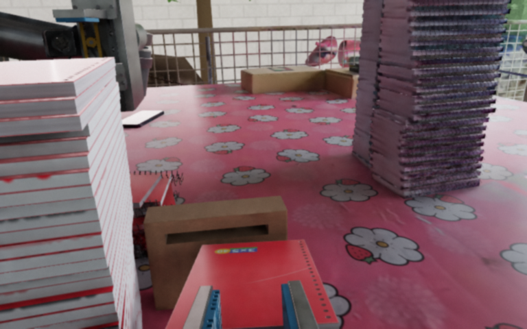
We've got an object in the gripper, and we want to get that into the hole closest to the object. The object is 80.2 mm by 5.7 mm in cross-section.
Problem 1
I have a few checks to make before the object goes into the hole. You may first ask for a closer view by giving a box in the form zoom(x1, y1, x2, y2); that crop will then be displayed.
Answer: zoom(90, 39, 380, 329)
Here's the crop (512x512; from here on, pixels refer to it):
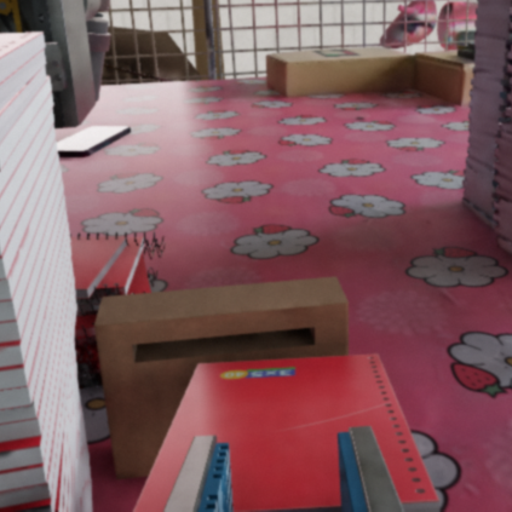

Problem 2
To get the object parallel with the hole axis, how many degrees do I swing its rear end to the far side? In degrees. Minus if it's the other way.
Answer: 14

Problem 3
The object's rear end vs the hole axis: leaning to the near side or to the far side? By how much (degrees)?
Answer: near side, 14 degrees

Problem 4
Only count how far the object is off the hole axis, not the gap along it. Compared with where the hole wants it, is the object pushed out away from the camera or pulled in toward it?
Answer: Pushed out

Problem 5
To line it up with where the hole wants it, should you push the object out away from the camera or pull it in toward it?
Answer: Pull in

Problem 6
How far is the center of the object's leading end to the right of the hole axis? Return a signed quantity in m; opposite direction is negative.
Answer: 0.0266

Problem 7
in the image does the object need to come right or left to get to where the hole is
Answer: left

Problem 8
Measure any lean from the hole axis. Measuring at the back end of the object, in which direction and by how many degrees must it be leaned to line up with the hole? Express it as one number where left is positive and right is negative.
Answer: -6°

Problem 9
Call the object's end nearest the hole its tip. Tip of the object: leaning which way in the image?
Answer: Right

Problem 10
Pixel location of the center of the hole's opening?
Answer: [225, 344]

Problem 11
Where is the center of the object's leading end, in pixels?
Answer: [288, 364]

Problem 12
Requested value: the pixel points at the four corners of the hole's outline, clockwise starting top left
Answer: [132, 344], [314, 327], [315, 344], [134, 362]

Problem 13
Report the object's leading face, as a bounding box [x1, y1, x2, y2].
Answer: [198, 353, 378, 376]

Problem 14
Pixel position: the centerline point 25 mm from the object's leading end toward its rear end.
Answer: [288, 384]

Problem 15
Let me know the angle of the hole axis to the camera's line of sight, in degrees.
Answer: 29 degrees

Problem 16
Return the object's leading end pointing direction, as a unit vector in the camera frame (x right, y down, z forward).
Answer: [-0.02, -0.10, 0.99]

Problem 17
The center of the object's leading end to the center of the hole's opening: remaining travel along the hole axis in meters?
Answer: 0.0186 m

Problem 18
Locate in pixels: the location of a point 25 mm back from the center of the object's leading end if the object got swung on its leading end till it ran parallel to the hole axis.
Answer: [296, 396]

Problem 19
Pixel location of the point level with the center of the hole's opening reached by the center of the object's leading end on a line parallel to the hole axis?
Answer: [283, 344]
